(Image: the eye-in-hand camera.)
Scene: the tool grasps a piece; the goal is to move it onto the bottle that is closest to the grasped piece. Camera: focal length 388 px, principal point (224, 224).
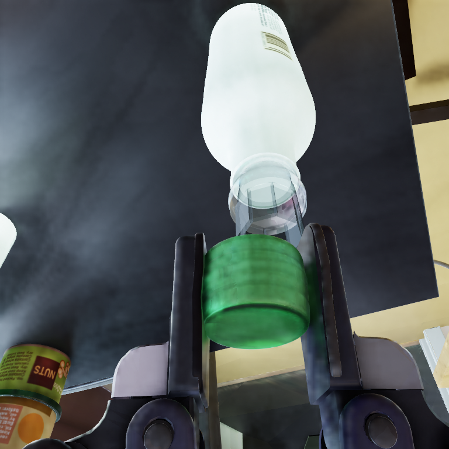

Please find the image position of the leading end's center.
(251, 263)

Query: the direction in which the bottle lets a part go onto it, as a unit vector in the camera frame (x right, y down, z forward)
[0.00, -0.69, 0.72]

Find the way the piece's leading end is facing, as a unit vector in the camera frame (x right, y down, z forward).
[0.00, -0.77, 0.64]

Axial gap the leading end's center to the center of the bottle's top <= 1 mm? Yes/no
no

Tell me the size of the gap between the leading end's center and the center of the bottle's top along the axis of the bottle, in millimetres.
16.8

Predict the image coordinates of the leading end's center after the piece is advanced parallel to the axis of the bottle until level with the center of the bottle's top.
(248, 218)

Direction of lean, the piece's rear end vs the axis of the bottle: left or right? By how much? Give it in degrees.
1 deg left

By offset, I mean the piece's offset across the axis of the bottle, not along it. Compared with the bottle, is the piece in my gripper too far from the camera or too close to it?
It's too close to the camera.

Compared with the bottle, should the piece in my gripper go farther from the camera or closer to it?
It should go farther from the camera.

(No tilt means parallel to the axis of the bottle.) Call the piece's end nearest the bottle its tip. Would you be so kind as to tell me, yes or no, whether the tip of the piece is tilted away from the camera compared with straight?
No

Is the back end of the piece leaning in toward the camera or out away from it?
away
